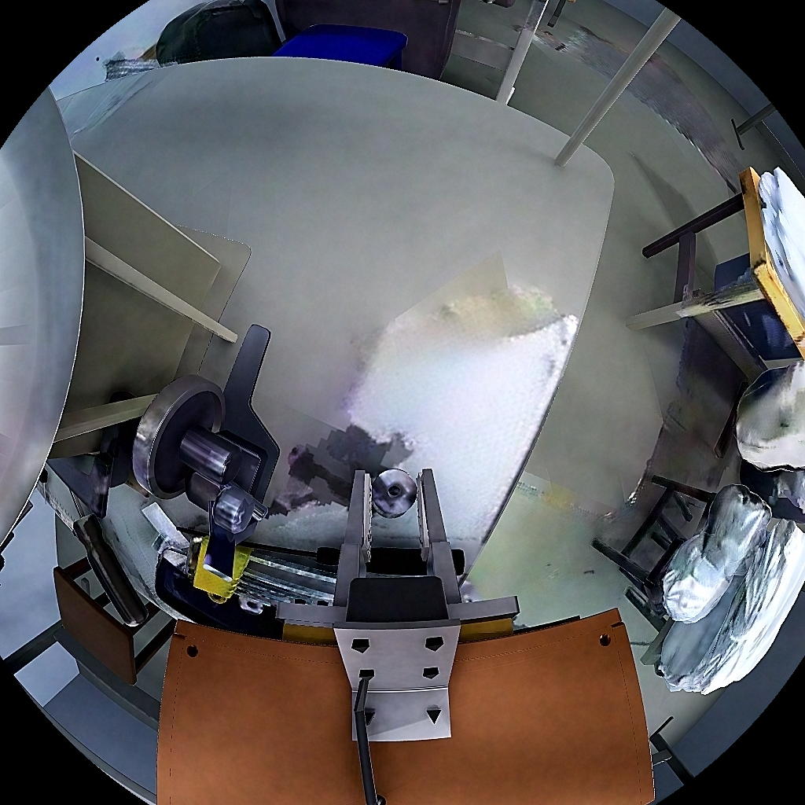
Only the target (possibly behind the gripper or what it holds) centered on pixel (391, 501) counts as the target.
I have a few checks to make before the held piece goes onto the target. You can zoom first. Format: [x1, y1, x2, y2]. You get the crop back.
[320, 410, 460, 550]
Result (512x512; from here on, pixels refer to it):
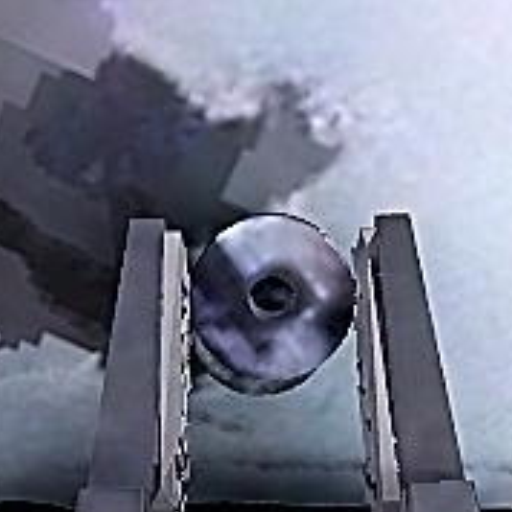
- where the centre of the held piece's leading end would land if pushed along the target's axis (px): [270, 249]
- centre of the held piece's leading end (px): [271, 290]
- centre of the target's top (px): [260, 333]
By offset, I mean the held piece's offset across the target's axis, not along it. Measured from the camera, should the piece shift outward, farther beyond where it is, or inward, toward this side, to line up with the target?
Outward
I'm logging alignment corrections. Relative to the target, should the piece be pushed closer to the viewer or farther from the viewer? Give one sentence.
It should be pushed farther from the viewer.
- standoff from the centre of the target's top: 23 mm
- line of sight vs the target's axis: 18°
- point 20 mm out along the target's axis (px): [260, 376]
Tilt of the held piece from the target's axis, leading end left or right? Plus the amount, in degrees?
0°
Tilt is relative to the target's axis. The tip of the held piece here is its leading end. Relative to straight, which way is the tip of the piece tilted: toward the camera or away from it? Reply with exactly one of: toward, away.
away
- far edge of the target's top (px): [261, 397]
